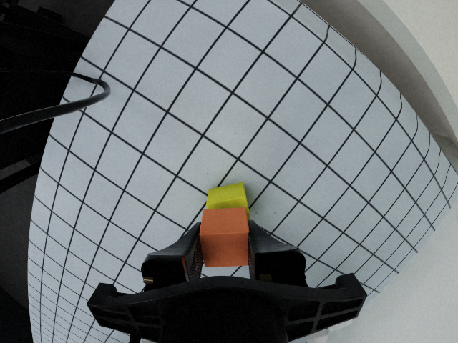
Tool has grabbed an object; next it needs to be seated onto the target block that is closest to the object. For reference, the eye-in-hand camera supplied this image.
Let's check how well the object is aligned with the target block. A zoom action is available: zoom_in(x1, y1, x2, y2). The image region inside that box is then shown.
zoom_in(160, 160, 280, 280)
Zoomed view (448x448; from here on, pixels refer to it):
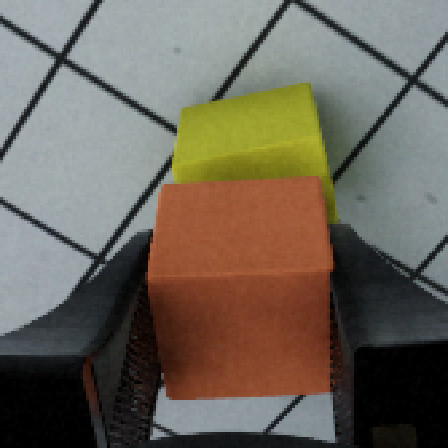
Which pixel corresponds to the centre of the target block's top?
[261, 217]
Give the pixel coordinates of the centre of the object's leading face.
[245, 240]
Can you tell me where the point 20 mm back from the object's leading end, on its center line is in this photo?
[245, 297]
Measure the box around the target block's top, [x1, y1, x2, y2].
[169, 134, 348, 290]
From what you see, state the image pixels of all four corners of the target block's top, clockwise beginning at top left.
[169, 165], [322, 134], [348, 263], [206, 290]
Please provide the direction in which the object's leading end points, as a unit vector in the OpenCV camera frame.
[-0.01, -0.39, 0.92]
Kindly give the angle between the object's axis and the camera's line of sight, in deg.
36
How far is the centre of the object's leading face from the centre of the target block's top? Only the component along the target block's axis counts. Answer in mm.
4 mm
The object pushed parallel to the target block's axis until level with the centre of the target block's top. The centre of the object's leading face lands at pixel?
[245, 230]
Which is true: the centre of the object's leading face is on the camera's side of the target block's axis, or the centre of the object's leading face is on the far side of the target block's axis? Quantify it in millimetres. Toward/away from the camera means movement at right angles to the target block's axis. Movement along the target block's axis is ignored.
3 mm to the far side
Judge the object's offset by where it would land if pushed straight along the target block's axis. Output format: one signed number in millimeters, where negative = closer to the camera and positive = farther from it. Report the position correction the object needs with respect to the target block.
-3
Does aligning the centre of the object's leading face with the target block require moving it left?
No
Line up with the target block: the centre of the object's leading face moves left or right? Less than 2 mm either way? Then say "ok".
Right
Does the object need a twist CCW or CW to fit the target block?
It needs a 9° twist CCW.
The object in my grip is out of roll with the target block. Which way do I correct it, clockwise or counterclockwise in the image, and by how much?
Counterclockwise, by 9°.
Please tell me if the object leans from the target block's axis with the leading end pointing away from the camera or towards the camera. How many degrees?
5 degrees towards
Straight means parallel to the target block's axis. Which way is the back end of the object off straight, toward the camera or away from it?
Away from the camera, by 5°.
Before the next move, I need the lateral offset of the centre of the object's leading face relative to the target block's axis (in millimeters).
5
